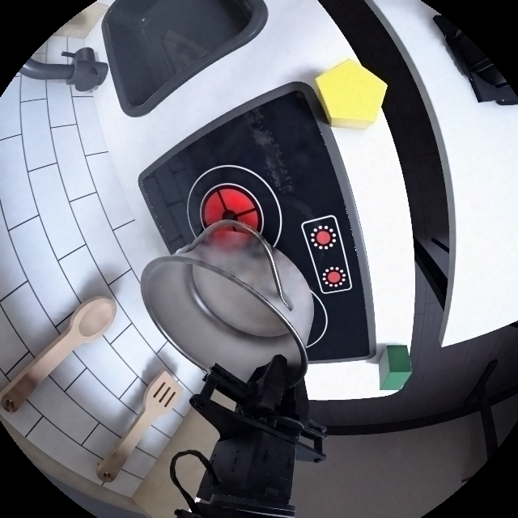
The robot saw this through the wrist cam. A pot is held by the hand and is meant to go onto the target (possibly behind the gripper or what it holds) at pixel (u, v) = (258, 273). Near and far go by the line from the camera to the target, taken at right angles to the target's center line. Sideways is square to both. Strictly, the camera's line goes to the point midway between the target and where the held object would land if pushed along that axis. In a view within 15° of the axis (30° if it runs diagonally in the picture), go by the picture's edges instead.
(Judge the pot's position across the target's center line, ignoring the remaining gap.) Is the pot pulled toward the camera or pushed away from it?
pulled

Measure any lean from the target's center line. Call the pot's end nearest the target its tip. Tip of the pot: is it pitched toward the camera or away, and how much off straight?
Toward, 4.6°

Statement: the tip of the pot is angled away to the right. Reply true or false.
true
